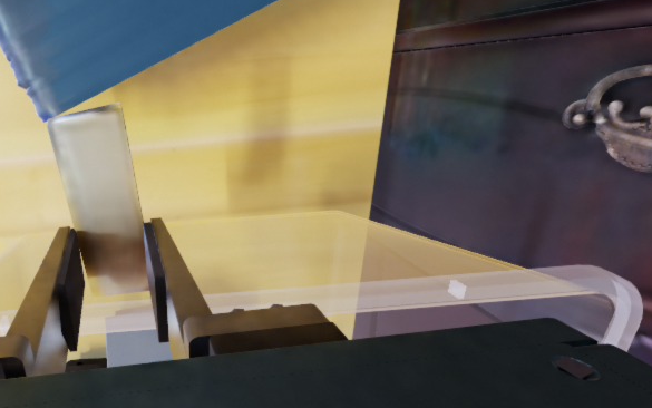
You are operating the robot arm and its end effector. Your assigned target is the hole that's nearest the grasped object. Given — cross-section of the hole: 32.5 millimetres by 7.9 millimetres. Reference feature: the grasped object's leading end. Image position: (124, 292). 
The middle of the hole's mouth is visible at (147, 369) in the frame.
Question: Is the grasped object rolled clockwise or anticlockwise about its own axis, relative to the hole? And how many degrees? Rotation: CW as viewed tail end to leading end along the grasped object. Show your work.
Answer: Across its leading end, its midline runs from (93, 296) to (155, 287)
Matched to the hole, that would run from (93, 296) to (155, 287)
So it's rolled about 0°
Final answer: 0 degrees

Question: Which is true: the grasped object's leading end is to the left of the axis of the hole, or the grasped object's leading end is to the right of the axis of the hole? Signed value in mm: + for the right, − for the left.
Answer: 3.1

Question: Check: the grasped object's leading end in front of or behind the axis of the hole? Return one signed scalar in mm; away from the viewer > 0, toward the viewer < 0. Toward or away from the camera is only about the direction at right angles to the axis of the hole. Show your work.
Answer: Leading end at (124, 292), hole at (147, 369)
Gap along the axis ≈ 78.3 mm
Pushed straight in, it lands at (150, 363)
Its miss has a component of 4.5 px away from the viewer
Scale that way ≈ 1.68 px/mm
Offset = 4.5 / 1.68 = 2.7 mm
Final answer: 2.7

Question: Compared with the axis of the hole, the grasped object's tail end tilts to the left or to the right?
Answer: Right

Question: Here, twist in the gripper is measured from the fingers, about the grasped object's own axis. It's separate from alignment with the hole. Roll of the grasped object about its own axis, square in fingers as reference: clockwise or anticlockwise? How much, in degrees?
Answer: 0 degrees

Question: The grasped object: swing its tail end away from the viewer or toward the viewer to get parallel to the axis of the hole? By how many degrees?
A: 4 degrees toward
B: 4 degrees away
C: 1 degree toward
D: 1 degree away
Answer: A
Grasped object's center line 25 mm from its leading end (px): (115, 253)
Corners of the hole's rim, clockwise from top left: (119, 367), (173, 358), (176, 371), (120, 381)
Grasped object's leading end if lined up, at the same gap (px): (119, 299)
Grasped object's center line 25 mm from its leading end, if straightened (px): (112, 258)
